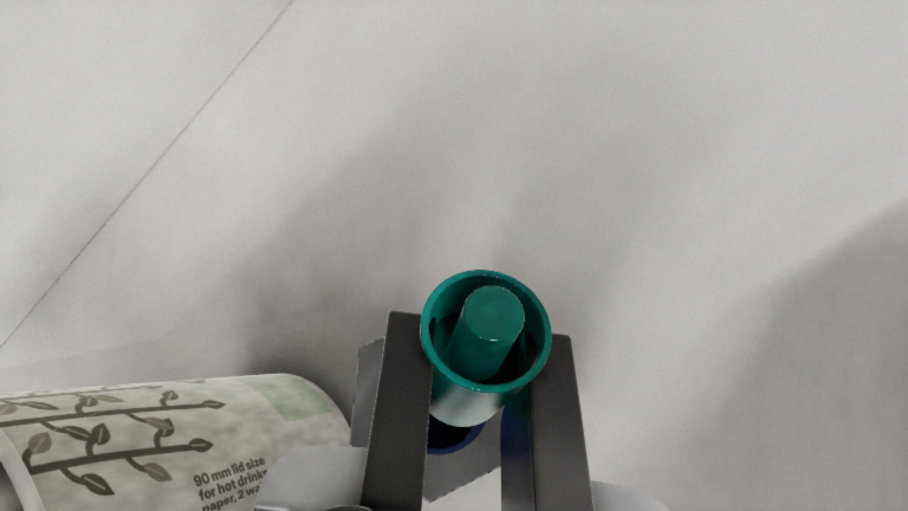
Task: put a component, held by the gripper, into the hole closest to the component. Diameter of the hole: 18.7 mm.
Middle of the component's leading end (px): (460, 383)
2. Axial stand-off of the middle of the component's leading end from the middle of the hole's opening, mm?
Unclear when looking along the axis: roughly 18 to 36 mm. A side view would settle it.
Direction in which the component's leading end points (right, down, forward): [-0.16, 0.48, 0.86]
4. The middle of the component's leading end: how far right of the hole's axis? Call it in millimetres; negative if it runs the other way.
1.9
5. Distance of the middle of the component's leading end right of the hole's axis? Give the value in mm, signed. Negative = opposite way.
1.9
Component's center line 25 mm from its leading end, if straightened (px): (475, 359)
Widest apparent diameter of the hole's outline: 93 px
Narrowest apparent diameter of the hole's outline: 91 px
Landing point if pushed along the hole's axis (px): (447, 403)
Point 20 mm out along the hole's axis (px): (444, 389)
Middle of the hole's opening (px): (438, 401)
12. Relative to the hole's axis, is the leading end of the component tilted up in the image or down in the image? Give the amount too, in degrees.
Down, 13°
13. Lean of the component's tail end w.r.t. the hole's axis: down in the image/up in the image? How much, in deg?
Up, 13°
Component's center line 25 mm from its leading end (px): (490, 321)
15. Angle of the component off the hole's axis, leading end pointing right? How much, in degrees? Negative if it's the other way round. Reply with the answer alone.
-5
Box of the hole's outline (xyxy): [391, 355, 483, 448]
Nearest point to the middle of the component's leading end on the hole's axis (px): (449, 380)
